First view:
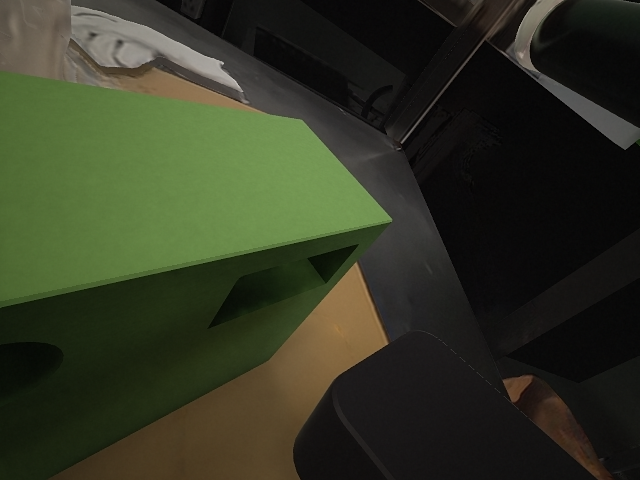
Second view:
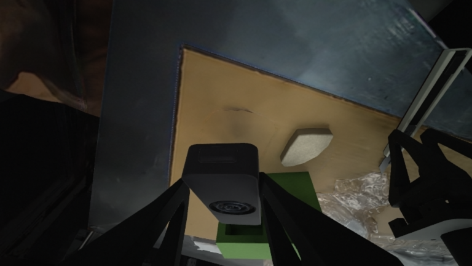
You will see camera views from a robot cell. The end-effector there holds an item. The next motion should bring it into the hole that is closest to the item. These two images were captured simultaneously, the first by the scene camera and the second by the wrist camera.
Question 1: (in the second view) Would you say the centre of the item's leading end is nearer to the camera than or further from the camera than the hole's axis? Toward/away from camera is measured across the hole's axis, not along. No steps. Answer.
nearer
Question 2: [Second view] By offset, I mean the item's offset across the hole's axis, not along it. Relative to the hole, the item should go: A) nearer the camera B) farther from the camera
B
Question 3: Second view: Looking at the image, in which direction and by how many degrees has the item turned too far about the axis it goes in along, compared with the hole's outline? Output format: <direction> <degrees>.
clockwise 2
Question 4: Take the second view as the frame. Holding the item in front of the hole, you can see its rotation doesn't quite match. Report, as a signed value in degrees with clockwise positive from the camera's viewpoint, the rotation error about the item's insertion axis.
+2 degrees
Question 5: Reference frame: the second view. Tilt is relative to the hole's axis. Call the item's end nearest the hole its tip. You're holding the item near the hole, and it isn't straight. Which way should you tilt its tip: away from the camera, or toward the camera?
toward
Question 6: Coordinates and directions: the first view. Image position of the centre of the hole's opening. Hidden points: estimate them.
(292, 281)
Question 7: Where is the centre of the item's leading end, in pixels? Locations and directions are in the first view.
(359, 373)
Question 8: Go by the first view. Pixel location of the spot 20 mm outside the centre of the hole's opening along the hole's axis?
(334, 340)
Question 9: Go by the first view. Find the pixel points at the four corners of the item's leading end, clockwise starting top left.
(324, 378), (414, 323), (381, 370), (290, 435)
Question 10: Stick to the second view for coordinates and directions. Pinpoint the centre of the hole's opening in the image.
(243, 225)
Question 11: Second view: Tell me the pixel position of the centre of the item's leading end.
(241, 214)
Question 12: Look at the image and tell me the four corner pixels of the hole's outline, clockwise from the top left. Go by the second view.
(226, 216), (262, 216), (263, 235), (224, 235)
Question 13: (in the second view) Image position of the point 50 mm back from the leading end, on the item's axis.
(235, 201)
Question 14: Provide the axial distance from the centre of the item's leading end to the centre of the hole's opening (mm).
30.0 mm
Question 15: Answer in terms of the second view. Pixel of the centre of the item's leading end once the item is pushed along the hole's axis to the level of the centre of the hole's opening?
(244, 226)
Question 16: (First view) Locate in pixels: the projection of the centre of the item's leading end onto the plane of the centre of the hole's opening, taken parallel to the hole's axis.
(293, 278)
